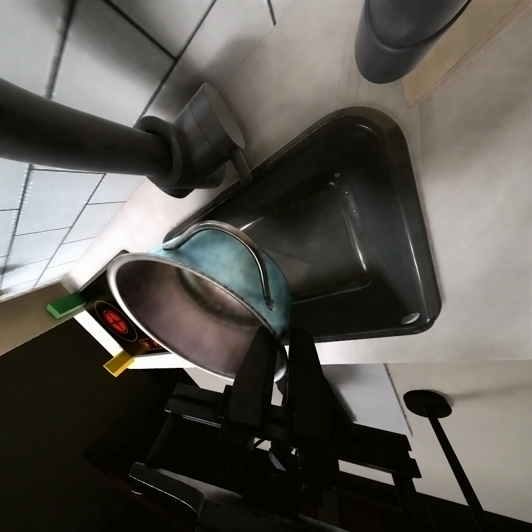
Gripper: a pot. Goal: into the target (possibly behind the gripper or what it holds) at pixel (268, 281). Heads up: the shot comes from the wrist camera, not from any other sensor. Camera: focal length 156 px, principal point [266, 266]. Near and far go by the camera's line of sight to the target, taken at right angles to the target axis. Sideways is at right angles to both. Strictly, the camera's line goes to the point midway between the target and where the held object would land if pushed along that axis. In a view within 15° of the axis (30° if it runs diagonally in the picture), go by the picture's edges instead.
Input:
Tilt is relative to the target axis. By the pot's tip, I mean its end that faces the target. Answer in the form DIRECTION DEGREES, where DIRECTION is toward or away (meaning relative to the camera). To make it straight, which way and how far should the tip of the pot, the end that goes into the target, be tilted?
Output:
away 7
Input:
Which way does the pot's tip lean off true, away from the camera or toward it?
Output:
Toward
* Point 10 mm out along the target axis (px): [264, 286]
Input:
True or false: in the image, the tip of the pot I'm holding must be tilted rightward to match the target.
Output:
True
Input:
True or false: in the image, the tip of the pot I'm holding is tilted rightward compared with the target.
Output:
False
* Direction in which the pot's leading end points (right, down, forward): [0.30, -0.56, 0.77]
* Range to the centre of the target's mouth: 15.6 cm
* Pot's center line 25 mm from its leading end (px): [217, 304]
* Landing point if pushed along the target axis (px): [243, 272]
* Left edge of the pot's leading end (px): [186, 253]
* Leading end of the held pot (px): [232, 283]
